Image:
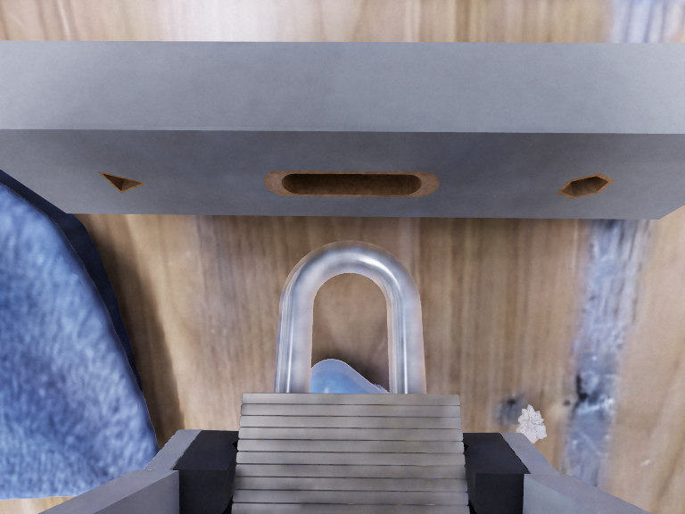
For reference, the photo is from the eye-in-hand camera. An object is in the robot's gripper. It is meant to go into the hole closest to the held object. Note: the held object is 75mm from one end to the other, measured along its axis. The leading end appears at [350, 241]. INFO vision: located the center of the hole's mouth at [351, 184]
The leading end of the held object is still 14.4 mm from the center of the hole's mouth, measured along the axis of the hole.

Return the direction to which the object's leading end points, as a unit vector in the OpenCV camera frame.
[0.01, -0.94, 0.35]

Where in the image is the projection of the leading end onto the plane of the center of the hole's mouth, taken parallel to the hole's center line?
[350, 190]

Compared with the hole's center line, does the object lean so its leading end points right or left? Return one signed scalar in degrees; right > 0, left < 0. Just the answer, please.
0

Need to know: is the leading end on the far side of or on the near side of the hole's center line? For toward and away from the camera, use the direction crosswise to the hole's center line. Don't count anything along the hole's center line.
far side

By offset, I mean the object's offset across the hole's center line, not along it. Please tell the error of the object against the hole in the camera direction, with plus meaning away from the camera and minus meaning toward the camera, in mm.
+2.9 mm

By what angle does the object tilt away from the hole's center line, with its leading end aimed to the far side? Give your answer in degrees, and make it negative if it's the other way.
+1
